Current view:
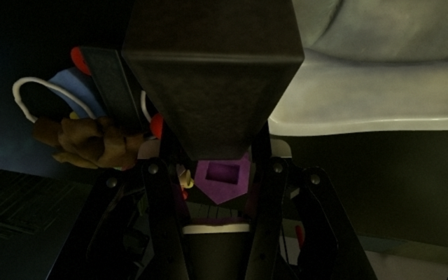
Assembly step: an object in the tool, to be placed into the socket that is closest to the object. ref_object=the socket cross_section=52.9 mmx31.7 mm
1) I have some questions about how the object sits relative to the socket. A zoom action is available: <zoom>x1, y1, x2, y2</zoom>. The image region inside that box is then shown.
<zoom>100, 0, 360, 260</zoom>
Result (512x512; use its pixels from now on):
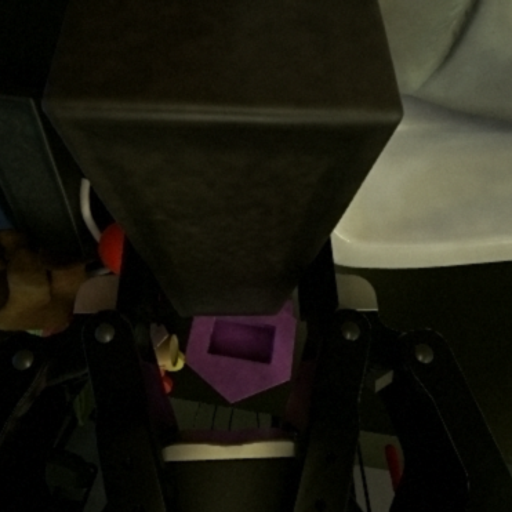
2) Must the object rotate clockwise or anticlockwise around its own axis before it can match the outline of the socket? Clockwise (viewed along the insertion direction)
Clockwise
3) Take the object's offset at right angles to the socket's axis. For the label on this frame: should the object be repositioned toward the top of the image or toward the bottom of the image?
Bottom
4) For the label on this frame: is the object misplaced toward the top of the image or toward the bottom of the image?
Top
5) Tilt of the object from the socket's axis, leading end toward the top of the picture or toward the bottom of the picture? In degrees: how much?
Up, 1°
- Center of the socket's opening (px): (241, 339)
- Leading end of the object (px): (229, 289)
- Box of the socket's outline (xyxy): [206, 315, 276, 364]
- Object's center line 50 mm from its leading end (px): (229, 249)
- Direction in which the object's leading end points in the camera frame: [-0.04, 0.34, 0.94]
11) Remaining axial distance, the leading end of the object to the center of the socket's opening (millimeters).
Unclear when looking along the axis: roughly 85 to 113 mm. A look from the side would help.
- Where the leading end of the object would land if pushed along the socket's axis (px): (228, 329)
